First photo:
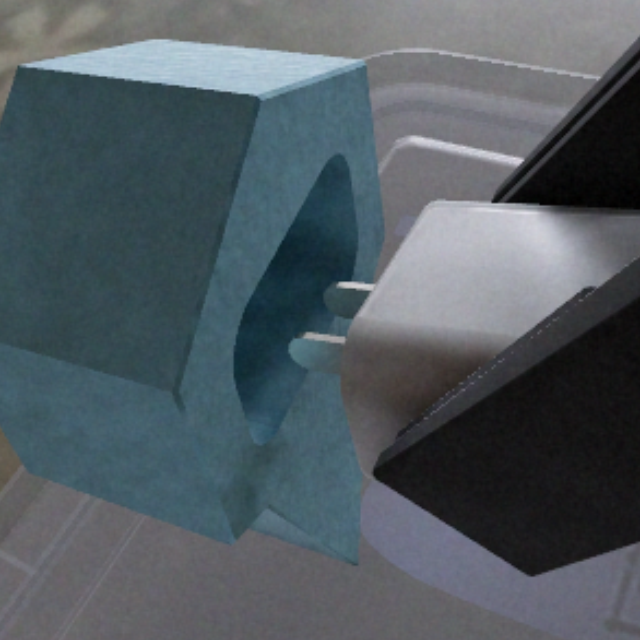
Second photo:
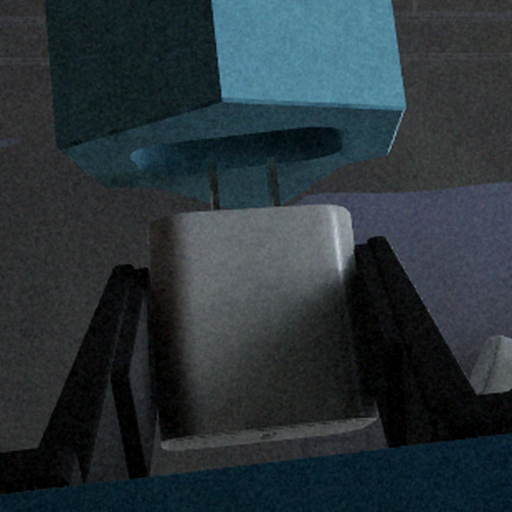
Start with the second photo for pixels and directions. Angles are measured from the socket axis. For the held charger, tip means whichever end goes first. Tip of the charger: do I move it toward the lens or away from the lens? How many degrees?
Toward the lens, 9°
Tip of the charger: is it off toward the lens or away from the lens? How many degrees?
Away from the lens, 9°
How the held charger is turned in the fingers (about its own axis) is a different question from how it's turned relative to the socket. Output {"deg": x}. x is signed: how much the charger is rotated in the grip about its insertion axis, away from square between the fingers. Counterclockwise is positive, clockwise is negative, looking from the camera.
{"deg": -8}
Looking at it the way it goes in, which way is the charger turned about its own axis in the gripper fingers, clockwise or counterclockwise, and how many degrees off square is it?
8° clockwise
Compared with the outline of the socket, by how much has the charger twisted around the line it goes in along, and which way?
Clockwise, 10°.
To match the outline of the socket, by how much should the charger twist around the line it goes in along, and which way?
Anticlockwise, 10°.
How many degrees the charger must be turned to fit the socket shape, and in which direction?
10° counterclockwise
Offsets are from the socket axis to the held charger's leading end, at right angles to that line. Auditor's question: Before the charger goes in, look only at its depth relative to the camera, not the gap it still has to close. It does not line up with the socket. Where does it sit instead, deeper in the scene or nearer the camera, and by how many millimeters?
Deeper in the scene, 5.7 mm
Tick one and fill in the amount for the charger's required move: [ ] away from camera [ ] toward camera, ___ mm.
Toward camera, 5.7 mm
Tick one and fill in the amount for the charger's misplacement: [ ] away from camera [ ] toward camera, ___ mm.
Away from camera, 5.7 mm
